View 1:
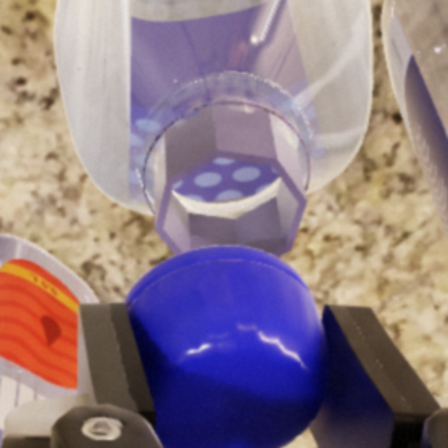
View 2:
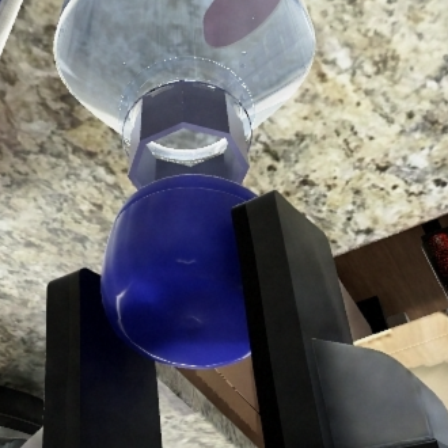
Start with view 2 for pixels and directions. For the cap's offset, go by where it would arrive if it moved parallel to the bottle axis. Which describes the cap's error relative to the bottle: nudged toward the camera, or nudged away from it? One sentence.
It's nudged toward the camera.
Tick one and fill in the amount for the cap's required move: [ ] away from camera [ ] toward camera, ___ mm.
Away from camera, 4.7 mm
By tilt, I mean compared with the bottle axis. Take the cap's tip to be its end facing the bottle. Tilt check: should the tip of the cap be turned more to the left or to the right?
left
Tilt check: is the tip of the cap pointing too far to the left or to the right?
right
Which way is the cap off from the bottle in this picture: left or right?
right
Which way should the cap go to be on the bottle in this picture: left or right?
left
